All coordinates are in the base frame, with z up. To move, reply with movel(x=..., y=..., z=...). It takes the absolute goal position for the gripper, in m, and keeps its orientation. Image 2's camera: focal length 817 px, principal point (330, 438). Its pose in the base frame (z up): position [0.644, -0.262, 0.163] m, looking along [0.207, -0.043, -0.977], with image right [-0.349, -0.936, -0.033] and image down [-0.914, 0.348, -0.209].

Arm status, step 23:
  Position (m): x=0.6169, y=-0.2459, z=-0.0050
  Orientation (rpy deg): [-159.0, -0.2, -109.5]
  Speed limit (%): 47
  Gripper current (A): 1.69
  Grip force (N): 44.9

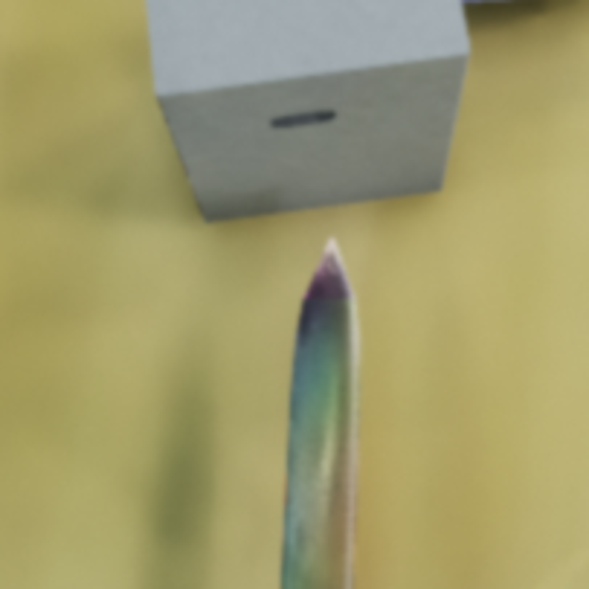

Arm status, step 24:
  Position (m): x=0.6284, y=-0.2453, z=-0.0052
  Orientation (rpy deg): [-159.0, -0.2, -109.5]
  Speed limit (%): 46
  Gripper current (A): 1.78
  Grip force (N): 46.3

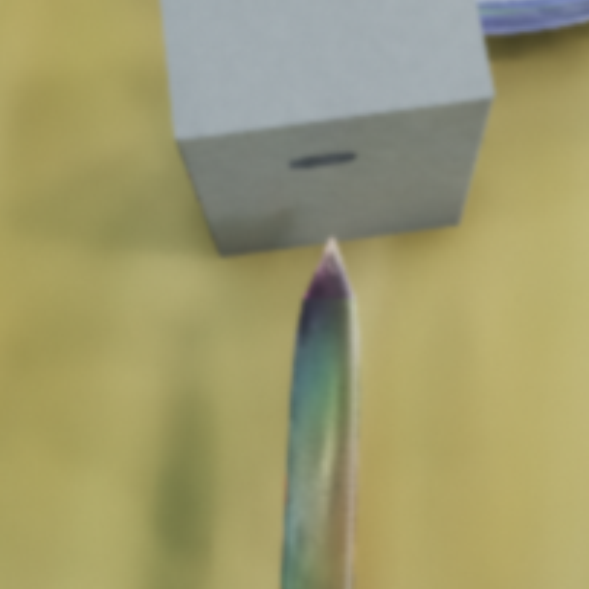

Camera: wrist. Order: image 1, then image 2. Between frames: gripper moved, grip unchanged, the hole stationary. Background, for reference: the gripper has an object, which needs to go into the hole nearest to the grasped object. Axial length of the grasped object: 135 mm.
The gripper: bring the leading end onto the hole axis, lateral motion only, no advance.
movel(x=0.6284, y=-0.2454, z=-0.0013)
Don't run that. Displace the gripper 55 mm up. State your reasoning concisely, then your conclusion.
Now at x=0.6284, y=-0.2453, z=-0.0052
Move by x=0.0000, y=0.0000, z=0.0550
x: 0.6284 + 0.0000 = 0.6284
y: -0.2453 + 0.0000 = -0.2453
z: -0.0052 + 0.0550 = 0.0498
Final answer: movel(x=0.6284, y=-0.2453, z=0.0498)
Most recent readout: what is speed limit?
46%
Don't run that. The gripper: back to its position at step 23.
movel(x=0.6169, y=-0.2459, z=-0.0050)
